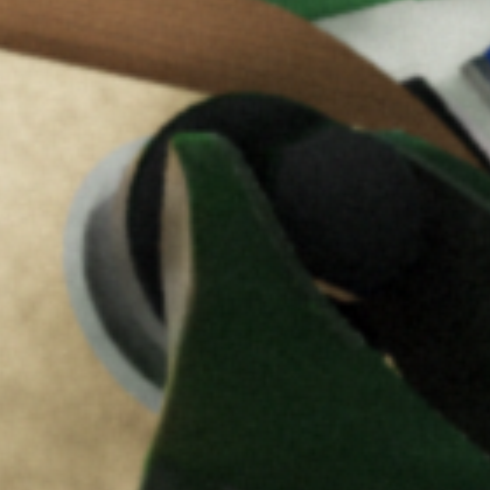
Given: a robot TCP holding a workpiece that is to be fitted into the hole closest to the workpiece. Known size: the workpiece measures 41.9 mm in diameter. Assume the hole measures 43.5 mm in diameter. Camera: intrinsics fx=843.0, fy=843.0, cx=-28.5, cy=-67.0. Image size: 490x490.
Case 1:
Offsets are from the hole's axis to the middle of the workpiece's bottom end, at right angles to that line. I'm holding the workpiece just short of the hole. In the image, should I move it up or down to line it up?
down
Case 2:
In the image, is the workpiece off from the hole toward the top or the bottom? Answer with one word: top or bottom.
top
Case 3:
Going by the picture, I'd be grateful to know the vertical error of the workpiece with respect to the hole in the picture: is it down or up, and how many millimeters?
Up, 2.0 mm
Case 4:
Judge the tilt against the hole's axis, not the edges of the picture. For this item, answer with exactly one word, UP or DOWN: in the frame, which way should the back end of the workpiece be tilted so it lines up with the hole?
UP
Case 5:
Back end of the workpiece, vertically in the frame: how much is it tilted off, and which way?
15°, down
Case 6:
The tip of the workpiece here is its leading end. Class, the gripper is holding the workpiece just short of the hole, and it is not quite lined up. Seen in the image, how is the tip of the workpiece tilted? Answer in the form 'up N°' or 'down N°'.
up 15°
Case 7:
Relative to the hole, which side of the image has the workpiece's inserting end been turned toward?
Right
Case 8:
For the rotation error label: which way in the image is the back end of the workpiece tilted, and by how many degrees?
Left, 5°
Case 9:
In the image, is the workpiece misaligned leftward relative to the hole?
No
